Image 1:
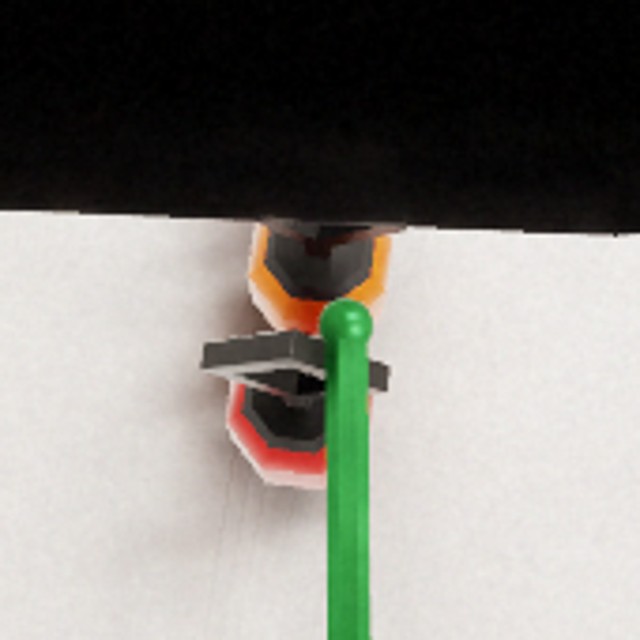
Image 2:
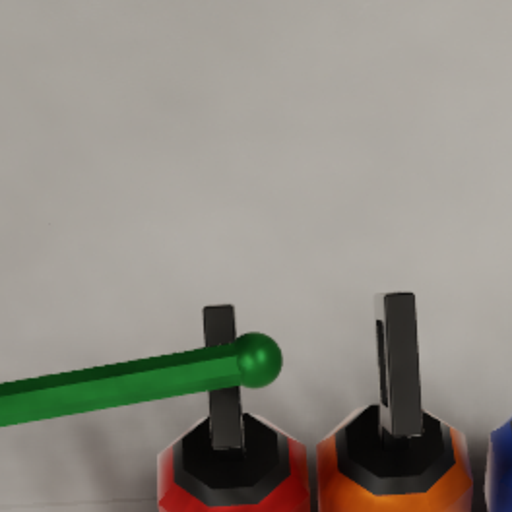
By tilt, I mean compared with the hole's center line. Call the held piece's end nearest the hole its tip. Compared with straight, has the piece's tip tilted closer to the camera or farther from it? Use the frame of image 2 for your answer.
Farther from the camera.

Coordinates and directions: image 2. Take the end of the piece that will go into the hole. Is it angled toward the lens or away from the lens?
Away from the lens

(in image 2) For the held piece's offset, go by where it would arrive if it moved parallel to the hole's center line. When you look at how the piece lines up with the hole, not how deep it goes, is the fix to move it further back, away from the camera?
Yes

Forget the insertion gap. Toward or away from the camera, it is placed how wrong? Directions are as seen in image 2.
Too much toward the camera

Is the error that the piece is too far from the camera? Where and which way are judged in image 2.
No

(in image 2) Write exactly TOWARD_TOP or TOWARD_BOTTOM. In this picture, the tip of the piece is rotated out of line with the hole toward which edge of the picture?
TOWARD_TOP

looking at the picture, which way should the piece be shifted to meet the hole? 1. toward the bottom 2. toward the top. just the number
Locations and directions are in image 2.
1

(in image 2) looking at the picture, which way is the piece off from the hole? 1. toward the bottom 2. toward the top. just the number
2
